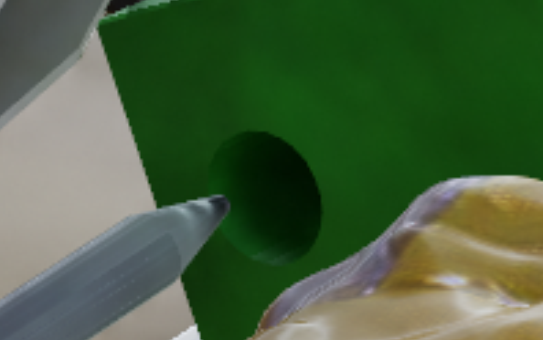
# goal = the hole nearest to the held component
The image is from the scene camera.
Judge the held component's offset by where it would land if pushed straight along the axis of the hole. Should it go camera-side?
No.
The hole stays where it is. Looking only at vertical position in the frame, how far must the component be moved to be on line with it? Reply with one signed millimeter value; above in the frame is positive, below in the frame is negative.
-1.2 mm
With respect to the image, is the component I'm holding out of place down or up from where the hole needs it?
up
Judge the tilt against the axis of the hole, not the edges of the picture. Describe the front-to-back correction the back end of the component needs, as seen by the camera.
Leaning toward the camera
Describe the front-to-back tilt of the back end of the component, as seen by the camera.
Leaning away from the camera
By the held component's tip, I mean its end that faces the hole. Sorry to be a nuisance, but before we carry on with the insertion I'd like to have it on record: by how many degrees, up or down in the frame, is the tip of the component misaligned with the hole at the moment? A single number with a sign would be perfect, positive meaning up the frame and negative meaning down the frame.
+6°
